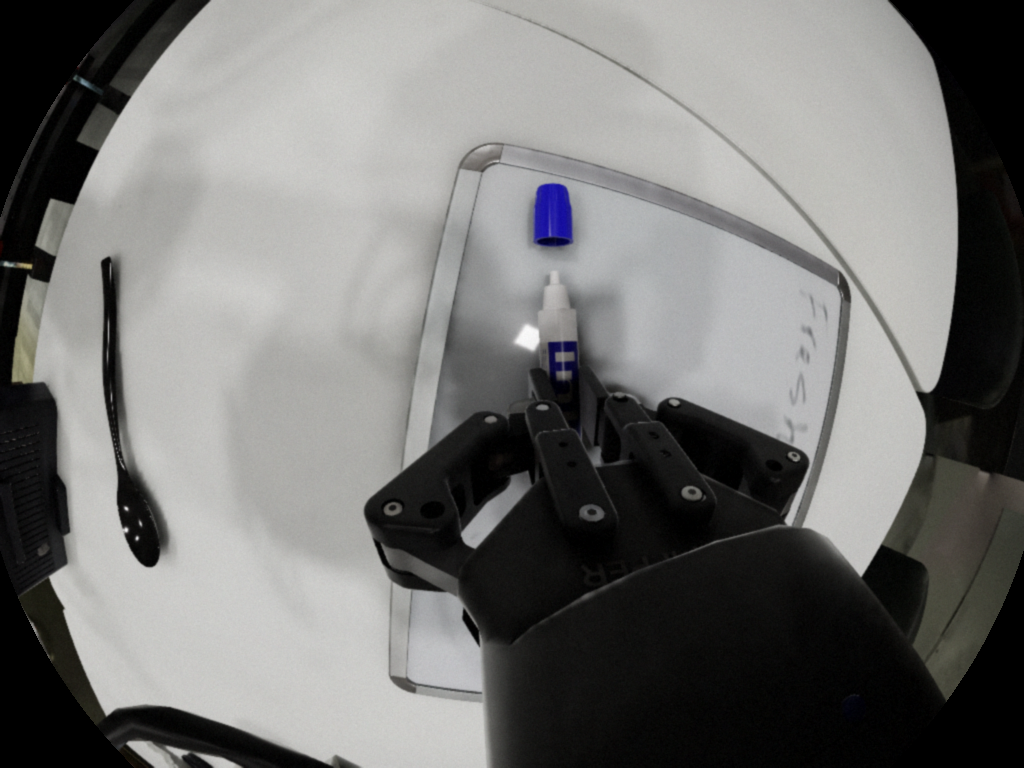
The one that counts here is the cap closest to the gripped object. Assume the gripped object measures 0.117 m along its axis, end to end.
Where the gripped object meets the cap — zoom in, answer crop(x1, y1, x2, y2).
crop(460, 200, 620, 360)
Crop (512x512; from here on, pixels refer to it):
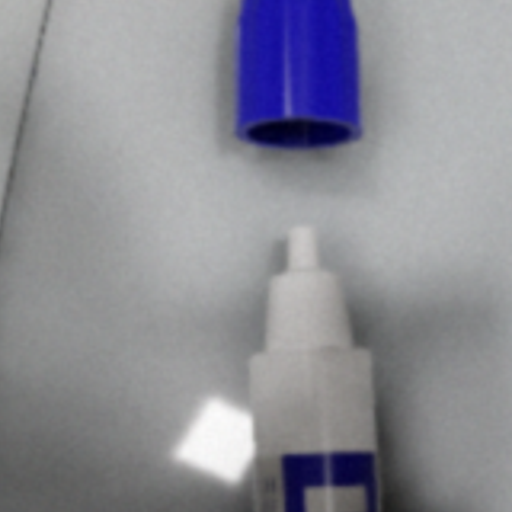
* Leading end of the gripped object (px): [301, 229]
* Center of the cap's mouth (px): [298, 133]
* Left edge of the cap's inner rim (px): [246, 133]
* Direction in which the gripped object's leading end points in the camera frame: [-0.05, -1.00, -0.07]
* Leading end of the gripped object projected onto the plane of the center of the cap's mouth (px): [300, 138]
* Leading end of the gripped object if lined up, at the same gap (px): [300, 225]
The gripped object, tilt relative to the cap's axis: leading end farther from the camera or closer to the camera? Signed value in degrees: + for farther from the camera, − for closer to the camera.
2.4
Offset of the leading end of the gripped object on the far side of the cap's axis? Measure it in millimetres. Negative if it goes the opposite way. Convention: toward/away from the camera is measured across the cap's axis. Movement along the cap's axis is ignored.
3
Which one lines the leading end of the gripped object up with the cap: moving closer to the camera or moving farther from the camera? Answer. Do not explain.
Closer
